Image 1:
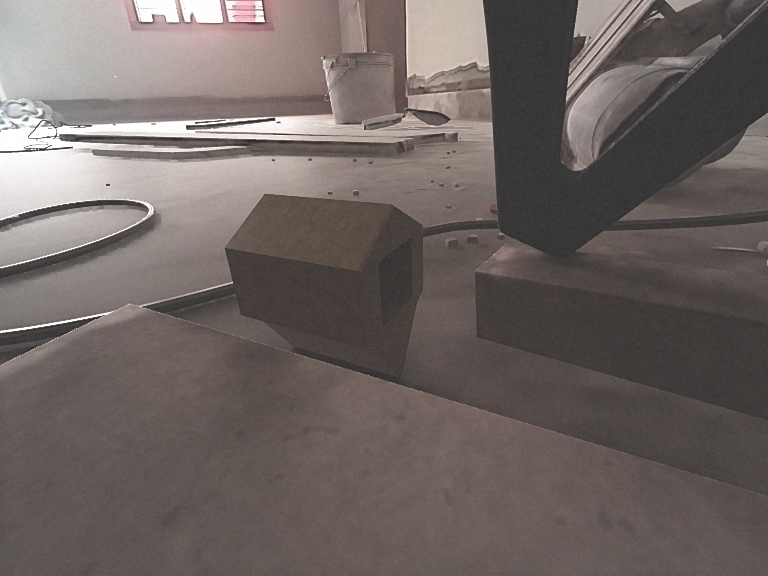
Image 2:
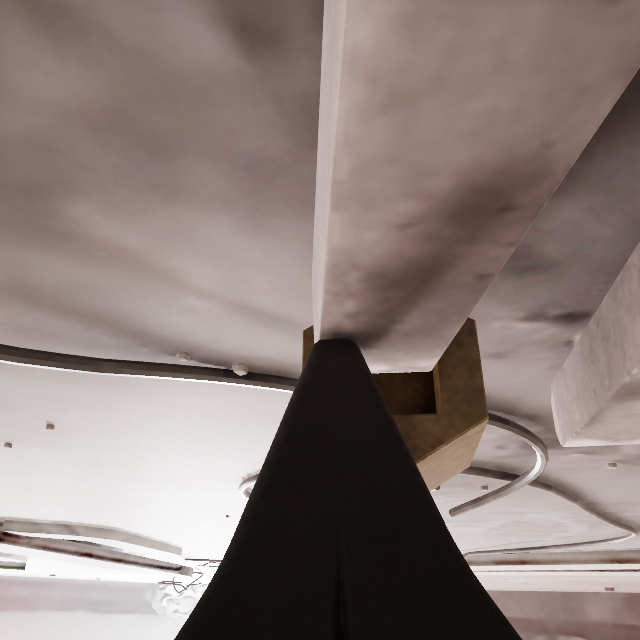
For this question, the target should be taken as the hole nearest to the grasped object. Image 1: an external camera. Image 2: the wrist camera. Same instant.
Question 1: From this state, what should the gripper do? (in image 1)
Swing the grasped object's rear end 11.0° further from the camera, pivoting on its leading end. Turn it 2.3° clockwise, as seen from its rear end. Shift the grasped object 2 mm toward the bottom of the picture and 1 mm nearer to the camera. Then push it straight in.
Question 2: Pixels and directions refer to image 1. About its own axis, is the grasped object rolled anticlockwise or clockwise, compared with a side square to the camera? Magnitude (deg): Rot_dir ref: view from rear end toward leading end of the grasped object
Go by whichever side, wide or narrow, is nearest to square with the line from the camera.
anticlockwise, 29.6°
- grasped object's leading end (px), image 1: (490, 288)
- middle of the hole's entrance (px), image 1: (397, 281)
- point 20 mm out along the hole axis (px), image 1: (481, 296)
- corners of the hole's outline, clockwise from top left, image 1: (378, 262), (411, 237), (412, 296), (382, 328)
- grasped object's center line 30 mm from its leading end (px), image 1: (656, 322)
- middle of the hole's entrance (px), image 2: (389, 370)
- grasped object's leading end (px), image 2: (369, 322)
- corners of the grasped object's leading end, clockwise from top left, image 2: (311, 275), (419, 273), (431, 373), (315, 376)
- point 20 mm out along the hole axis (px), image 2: (384, 319)
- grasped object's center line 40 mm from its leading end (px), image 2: (430, 115)
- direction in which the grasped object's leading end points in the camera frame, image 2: [-0.04, 0.40, 0.92]
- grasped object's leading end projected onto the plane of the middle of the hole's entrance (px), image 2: (378, 376)
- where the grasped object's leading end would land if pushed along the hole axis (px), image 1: (401, 273)
